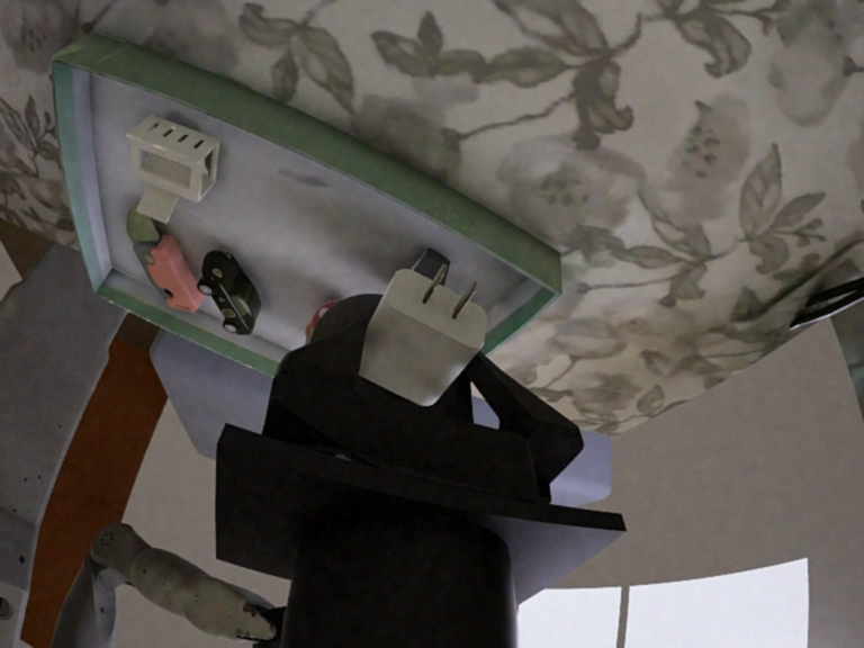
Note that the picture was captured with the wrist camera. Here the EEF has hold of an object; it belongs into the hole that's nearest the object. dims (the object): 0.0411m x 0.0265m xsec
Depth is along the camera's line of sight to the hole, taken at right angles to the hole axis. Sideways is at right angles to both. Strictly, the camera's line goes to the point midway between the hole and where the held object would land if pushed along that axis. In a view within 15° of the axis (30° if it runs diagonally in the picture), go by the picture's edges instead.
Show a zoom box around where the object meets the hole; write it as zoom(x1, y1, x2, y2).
zoom(300, 270, 510, 480)
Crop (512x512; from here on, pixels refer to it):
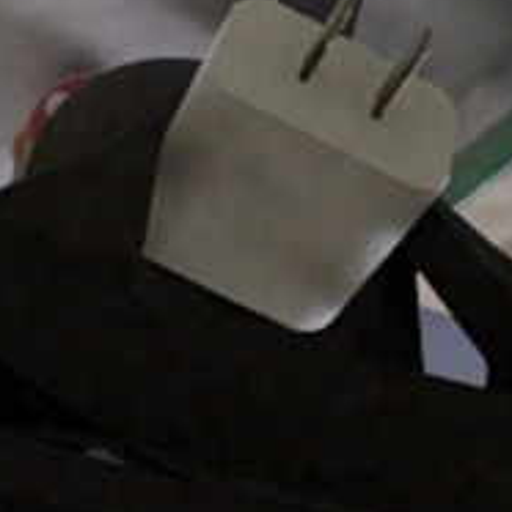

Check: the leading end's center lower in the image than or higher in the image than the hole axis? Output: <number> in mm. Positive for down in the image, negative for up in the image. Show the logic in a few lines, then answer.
Leading end at (237,243), hole at (218,233)
Gap along the axis ≈ 5.9 mm
Pushed straight in, it lands at (224,254)
Its miss has a component of 20.0 px down in the image
Scale that way ≈ 5.38 px/mm
Offset = 20.0 / 5.38 = 3.7 mm
So: 3.7

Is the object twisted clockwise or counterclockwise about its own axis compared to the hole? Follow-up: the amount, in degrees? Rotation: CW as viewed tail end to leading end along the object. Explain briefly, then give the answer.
Across its leading end, its midline runs from (135,192) to (337,291)
Matched to the hole, that would run from (136,191) to (337,292)
So it's rolled about 0°
So: 0°

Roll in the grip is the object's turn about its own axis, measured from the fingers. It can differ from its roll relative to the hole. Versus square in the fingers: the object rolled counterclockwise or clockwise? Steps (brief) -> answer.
Across its leading end, its midline runs from (135,192) to (337,291)
Square in the fingers, that would run from (130,205) to (340,277)
So it's rolled about 9° clockwise
So: Clockwise

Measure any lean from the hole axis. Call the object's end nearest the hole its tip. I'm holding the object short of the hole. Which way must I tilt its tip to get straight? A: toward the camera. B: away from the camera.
B

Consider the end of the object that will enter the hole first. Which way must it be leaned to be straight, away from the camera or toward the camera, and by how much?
Away from the camera, 8°

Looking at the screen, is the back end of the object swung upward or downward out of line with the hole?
upward

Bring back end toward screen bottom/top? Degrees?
Toward screen bottom, 11°

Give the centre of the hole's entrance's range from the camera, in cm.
19.9 cm

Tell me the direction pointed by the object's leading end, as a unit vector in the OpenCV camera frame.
[-0.43, 0.64, 0.64]
